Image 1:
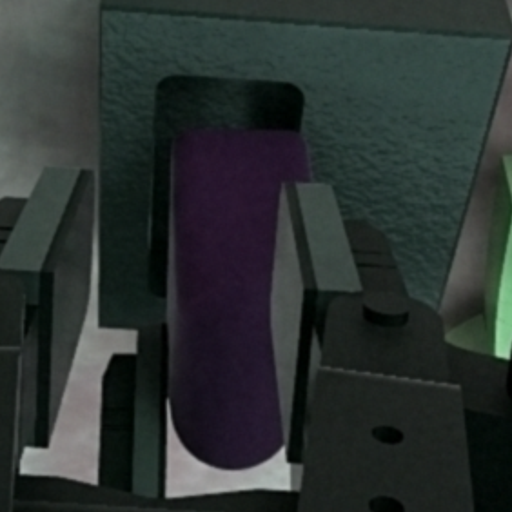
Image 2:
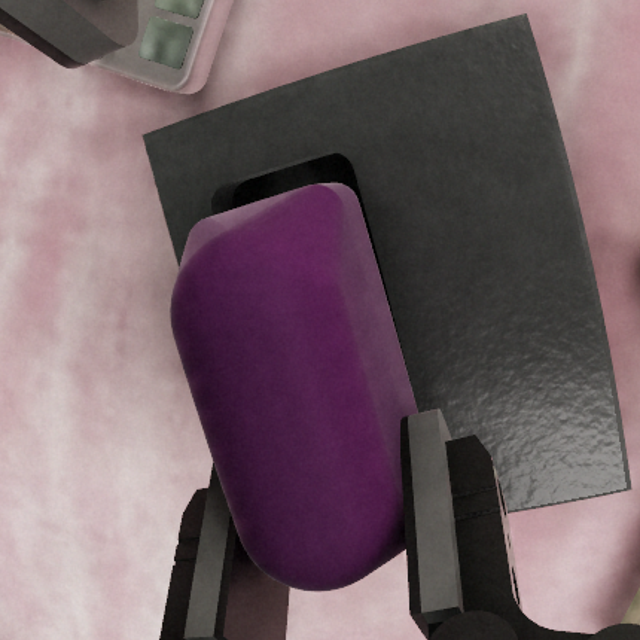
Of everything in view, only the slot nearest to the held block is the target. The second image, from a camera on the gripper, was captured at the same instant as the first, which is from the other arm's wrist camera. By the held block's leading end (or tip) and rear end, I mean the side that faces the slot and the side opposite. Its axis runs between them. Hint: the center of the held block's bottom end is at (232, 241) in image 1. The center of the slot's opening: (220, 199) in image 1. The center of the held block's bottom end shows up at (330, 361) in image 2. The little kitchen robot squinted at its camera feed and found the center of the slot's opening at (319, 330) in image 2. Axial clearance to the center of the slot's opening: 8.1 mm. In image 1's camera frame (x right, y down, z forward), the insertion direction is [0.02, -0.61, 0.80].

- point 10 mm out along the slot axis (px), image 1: (218, 231)
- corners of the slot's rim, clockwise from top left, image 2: (205, 188), (347, 145), (432, 470), (294, 491)
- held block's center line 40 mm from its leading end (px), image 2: (271, 436)
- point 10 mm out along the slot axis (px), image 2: (304, 343)
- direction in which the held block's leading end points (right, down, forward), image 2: [0.22, -0.15, 0.96]
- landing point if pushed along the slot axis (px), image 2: (340, 350)
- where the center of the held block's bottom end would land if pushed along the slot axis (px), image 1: (232, 215)

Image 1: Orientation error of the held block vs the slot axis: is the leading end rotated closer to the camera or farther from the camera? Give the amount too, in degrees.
farther, 1°

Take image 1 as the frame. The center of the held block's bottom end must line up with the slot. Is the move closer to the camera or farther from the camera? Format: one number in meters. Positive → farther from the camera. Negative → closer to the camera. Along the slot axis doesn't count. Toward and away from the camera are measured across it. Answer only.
-0.0049

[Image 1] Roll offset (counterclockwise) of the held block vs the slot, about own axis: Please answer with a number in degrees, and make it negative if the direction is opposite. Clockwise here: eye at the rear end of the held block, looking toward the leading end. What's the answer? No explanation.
1

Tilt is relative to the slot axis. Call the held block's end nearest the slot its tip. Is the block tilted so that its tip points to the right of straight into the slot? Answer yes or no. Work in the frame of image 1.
no

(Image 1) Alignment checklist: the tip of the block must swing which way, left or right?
right

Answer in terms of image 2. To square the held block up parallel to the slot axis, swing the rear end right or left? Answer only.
left

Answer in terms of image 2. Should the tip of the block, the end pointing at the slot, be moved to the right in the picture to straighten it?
Yes
